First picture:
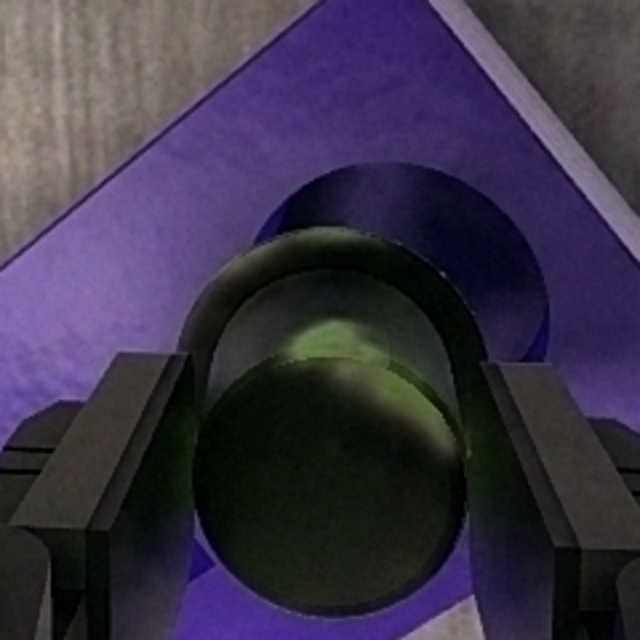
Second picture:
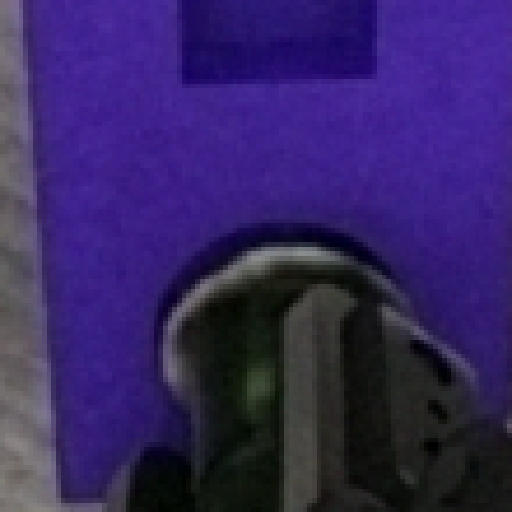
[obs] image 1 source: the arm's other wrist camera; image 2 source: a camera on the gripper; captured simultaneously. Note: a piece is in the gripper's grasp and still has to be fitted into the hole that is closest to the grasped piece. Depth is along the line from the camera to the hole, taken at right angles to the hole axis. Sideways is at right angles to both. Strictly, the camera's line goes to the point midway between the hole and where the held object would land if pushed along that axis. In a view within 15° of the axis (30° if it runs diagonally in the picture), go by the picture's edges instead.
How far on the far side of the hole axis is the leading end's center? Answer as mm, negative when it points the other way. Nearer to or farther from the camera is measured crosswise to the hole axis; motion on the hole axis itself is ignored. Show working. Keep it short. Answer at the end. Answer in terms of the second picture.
The second picture: leading end at [290, 348], hole at [282, 338]
The first picture: leading end at [330, 381], hole at [390, 314]
Let g be the gap along the axis, d the offset away from the second picture's camera, and s the offset to the right in the second picture
s ≈ 0.9 mm
In the second picture it looks 1.5 mm out along the axis: 0.51 g + 0.86 d = 1.5
In the first picture it looks 9.3 mm out along the axis: 0.33 g - 0.87 d - 0.35 s = 9.3
Solving: g = 13.2 mm, d = -6.1 mm
Final answer: -6.1
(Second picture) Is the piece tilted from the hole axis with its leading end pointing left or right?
Right
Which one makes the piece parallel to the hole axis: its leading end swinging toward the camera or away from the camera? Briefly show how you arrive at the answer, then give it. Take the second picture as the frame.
Leading end at [290, 348]
10 mm back along its center line: [292, 400]
If it were straight, that would be at [297, 388]
The difference has a component of 11.4 px away from the camera
At about 6.75 px/mm, that's 11.4 / 6.75 = 1.7 mm
Its back end leans asin(1.7 / 10) = 10° that way, so its leading end points toward the camera
Final answer: Away
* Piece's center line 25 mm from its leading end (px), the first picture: [330, 474]
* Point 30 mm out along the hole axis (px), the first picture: [347, 414]
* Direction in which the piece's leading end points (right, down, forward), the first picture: [0.06, -0.07, 1.00]
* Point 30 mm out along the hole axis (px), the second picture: [301, 460]
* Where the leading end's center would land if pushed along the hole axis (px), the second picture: [282, 300]
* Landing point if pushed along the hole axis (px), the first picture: [350, 341]
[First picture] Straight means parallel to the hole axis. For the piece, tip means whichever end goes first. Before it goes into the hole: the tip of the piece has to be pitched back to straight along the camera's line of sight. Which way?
Toward the lens
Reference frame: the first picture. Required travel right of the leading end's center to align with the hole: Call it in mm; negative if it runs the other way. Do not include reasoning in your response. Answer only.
2.9
